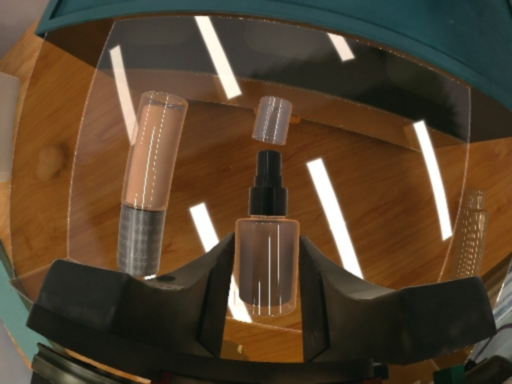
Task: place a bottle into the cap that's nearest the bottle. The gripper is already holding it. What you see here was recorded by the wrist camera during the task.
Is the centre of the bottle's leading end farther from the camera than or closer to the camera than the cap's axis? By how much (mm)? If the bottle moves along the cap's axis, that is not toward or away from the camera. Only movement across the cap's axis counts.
Hard to tell from this view: somewhere between 3 mm farther and 20 mm farther. I'd look again from closer, or from another side.

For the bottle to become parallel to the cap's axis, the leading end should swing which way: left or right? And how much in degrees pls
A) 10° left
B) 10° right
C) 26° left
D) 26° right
B

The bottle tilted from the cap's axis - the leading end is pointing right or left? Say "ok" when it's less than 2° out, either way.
left

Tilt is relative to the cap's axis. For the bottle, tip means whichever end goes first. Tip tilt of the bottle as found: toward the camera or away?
As found, the tip is tilted 10° away from the camera.

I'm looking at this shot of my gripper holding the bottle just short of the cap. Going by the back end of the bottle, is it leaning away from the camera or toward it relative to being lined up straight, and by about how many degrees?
Toward the camera, 10°
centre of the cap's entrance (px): (268, 140)
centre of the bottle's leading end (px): (269, 152)
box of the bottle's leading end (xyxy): [256, 149, 281, 155]
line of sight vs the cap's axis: 82°
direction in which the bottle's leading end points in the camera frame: [0.03, -0.99, 0.11]
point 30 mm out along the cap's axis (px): (257, 191)
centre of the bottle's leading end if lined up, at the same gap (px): (266, 151)
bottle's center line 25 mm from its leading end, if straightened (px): (260, 193)
